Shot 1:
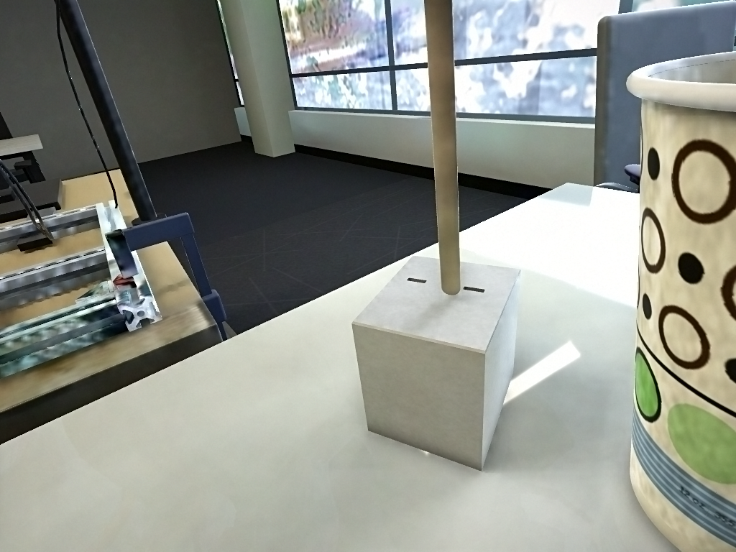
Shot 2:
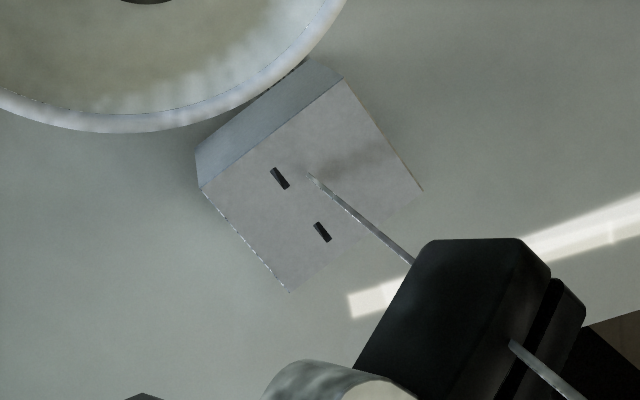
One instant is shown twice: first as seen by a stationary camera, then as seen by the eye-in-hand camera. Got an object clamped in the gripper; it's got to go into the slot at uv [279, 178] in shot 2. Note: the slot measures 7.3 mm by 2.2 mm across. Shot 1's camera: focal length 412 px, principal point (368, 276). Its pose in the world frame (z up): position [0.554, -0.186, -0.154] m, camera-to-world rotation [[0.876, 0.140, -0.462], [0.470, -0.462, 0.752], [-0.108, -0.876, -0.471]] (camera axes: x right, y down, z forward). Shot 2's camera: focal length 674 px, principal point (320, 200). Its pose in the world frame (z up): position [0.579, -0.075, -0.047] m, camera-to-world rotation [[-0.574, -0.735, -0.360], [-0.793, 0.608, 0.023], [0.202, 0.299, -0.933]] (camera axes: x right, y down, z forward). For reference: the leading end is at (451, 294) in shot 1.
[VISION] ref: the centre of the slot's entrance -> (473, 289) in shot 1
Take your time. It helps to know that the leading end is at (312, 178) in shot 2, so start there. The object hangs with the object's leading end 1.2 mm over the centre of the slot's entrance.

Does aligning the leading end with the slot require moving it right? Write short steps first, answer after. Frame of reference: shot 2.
Leading end at (312, 178), slot at (279, 178)
Gap along the axis ≈ 1.2 mm
Pushed straight in, it lands at (311, 177)
Its miss has a component of 31.7 px right
Scale that way ≈ 3.47 px/mm
Offset = 31.7 / 3.47 = 9.1 mm
So: No
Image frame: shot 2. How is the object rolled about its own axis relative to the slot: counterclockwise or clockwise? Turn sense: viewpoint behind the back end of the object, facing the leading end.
Counterclockwise
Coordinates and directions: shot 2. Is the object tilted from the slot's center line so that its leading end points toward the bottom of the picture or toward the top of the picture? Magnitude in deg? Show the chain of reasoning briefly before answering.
Leading end at (312, 178)
50 mm back along its center line: (371, 228)
If it were straight, that would be at (356, 241)
The difference has a component of 11.6 px toward the top of the picture
At about 4.34 px/mm, that's 11.6 / 4.34 = 2.7 mm
Its back end leans asin(2.7 / 50) = 3° that way, so its leading end points toward the bottom of the picture
So: 3° down
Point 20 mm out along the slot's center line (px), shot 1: (474, 235)
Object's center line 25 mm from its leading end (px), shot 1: (448, 227)
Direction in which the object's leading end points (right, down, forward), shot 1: [0.14, 0.83, 0.54]
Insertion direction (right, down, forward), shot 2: [-0.20, -0.30, 0.93]
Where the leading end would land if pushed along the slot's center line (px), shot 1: (451, 297)
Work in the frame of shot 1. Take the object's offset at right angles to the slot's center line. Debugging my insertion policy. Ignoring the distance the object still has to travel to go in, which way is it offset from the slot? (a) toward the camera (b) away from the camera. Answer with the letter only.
a
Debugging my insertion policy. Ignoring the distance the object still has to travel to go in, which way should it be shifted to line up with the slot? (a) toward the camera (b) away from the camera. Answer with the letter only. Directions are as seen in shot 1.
b
